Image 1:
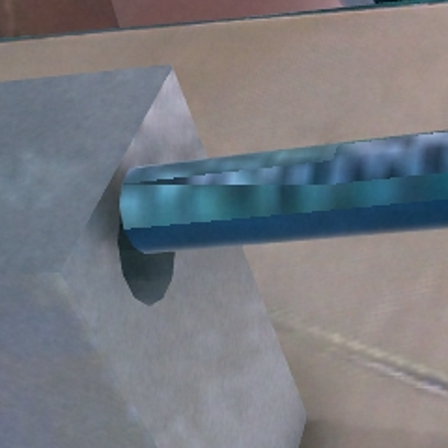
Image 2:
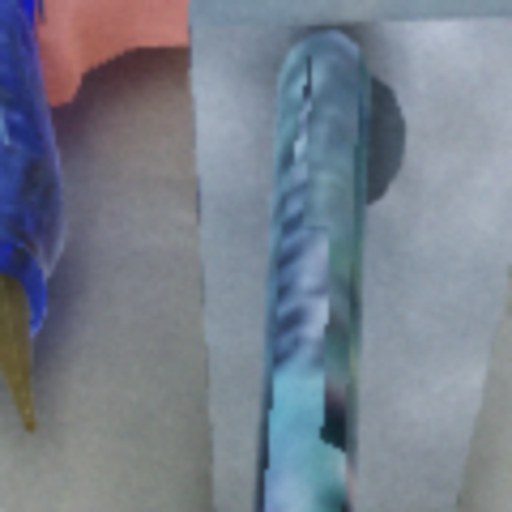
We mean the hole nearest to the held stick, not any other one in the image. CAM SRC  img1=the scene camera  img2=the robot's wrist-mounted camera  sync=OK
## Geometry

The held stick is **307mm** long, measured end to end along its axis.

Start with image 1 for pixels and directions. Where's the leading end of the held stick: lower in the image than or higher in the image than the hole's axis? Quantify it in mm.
higher, 4.3 mm
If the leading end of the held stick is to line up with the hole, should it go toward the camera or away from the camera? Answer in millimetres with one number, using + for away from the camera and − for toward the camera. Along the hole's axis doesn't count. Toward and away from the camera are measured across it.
6.7
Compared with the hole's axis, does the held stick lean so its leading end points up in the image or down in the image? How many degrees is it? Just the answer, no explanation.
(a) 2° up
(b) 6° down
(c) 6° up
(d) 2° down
d
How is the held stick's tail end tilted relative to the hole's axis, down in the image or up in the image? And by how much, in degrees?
up, 2°
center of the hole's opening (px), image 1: (148, 245)
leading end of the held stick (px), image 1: (142, 210)
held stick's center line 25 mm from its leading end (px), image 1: (342, 189)
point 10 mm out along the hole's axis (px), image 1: (221, 242)
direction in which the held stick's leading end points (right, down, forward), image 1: [-0.94, 0.06, 0.33]
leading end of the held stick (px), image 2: (323, 91)
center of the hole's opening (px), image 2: (341, 147)
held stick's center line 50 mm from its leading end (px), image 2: (305, 475)
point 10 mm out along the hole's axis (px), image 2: (337, 219)
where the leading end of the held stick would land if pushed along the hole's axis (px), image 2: (324, 68)
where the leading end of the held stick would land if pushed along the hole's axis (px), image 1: (119, 211)
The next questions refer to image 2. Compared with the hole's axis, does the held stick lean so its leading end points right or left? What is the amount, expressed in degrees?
left, 1°
